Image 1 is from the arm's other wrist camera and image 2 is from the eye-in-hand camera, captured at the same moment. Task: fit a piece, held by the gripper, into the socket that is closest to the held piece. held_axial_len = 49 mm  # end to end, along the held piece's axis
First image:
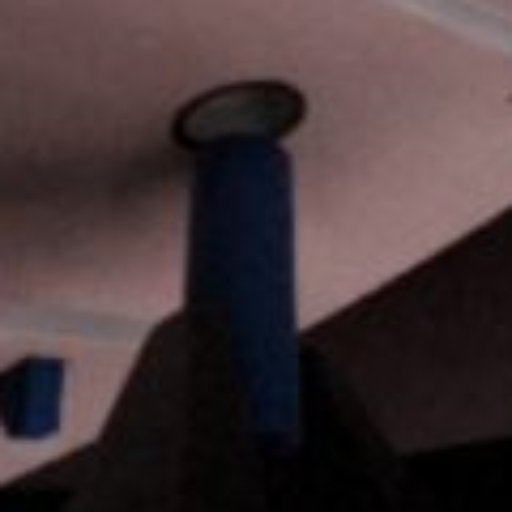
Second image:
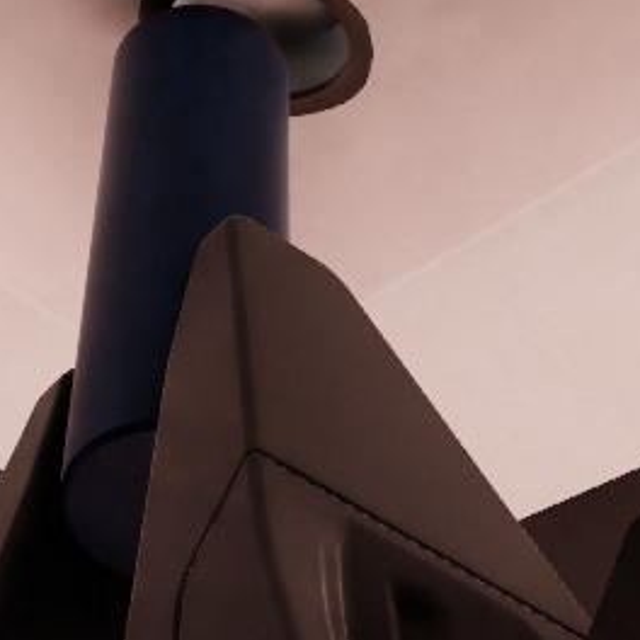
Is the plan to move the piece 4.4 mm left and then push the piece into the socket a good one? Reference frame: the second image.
Not yet. That move goes the wrong way. Swing the piece's rear end 7° left and 14° away from the camera, pivoting on its leading end. Shift the piece 4.4 mm right. Then slide it straight in.
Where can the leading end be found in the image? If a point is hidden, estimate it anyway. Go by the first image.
x=241, y=163
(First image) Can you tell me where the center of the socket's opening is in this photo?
x=239, y=119
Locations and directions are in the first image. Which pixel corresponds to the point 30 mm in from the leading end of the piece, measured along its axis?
x=239, y=329
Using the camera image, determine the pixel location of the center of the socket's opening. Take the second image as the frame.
x=257, y=39
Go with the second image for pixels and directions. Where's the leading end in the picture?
x=200, y=73
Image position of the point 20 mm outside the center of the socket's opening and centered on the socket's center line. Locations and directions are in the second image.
x=218, y=214
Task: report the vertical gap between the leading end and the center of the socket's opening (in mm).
5.4 mm
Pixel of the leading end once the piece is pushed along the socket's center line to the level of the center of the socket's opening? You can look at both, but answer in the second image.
x=211, y=30
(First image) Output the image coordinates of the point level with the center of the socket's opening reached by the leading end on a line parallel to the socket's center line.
x=235, y=134
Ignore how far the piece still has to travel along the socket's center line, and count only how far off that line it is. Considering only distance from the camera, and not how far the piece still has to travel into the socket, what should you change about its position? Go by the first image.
Move it closer to the camera
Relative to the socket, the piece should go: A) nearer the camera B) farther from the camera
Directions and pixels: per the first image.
A
